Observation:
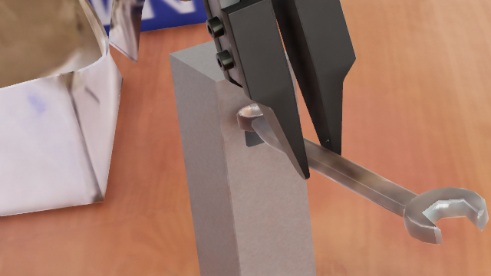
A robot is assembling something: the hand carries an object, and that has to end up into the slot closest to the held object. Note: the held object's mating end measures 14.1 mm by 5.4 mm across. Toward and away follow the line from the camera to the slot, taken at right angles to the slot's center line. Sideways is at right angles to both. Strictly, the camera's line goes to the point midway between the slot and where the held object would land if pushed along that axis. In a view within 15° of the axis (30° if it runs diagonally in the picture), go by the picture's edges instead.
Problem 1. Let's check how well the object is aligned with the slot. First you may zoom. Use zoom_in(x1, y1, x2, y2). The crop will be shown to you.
zoom_in(180, 50, 340, 210)
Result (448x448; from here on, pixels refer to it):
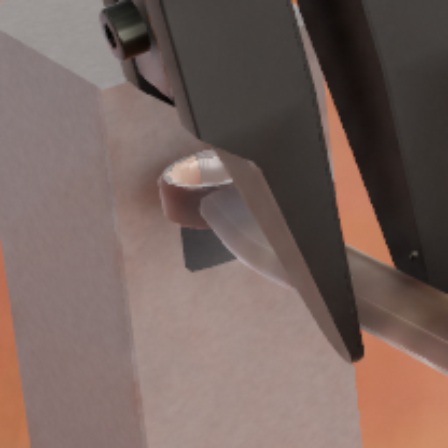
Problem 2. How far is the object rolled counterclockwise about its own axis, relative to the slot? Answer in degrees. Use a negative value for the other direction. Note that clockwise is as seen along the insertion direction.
1
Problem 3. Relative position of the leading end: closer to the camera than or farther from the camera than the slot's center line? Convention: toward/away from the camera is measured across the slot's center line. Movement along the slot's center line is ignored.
closer
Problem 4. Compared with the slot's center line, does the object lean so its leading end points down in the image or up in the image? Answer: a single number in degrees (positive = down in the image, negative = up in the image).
1
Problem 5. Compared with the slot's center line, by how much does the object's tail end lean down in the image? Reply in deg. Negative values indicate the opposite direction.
-1
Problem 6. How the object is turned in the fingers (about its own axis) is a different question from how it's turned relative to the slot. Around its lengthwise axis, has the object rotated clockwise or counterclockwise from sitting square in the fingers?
clockwise
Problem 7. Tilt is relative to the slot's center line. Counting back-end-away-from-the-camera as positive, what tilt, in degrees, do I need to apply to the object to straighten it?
10 degrees
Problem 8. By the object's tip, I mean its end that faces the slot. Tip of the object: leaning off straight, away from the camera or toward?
Away
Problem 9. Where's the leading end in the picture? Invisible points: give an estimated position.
(198, 172)
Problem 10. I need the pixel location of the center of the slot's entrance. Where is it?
(242, 226)
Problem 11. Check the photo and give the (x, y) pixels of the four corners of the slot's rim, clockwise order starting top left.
(179, 217), (298, 177), (305, 235), (186, 276)
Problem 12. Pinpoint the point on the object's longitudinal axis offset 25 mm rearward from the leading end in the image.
(284, 218)
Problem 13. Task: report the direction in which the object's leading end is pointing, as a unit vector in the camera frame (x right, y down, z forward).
[-0.37, -0.22, 0.90]
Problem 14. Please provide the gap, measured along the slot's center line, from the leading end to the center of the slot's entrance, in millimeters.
2.1
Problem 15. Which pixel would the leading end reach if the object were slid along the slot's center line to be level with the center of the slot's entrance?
(189, 166)
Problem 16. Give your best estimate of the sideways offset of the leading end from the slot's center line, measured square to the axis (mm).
11.3
